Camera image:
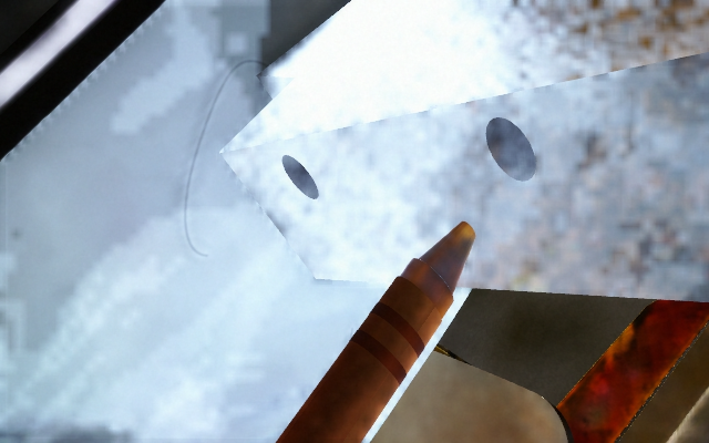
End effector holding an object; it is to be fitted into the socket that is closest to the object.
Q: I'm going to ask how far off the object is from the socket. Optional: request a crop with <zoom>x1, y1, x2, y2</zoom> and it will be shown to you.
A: <zoom>250, 23, 670, 443</zoom>
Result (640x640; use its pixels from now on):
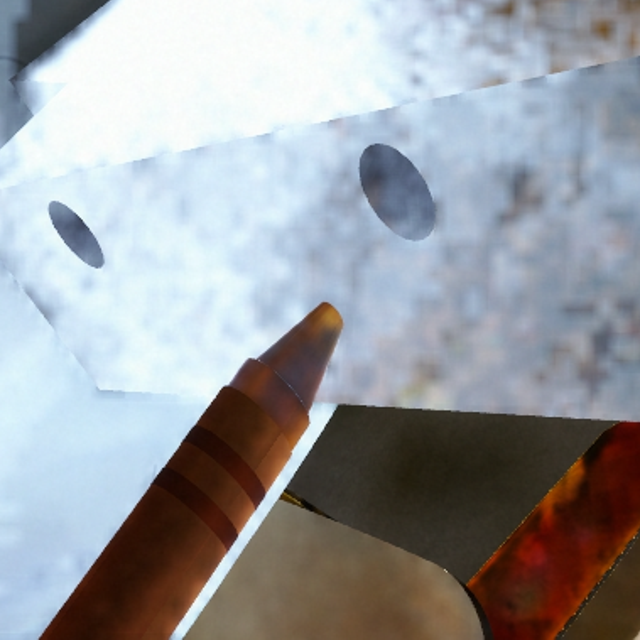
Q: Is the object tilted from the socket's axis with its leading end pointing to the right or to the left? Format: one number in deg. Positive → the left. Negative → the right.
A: -4
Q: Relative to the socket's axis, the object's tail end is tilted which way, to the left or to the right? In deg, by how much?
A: left, 4°
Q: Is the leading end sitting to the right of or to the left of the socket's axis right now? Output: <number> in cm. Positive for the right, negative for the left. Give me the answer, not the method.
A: 0.06
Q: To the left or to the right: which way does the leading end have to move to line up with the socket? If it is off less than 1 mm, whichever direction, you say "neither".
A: neither
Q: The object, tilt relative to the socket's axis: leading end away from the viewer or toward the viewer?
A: toward
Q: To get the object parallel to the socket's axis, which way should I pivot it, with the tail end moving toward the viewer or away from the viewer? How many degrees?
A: toward, 11°
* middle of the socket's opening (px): [396, 193]
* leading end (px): [334, 313]
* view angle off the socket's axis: 44°
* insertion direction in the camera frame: [0.50, -0.68, 0.54]
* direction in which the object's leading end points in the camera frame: [0.58, -0.73, 0.36]
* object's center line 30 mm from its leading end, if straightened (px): [195, 553]
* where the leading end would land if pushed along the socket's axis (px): [401, 196]
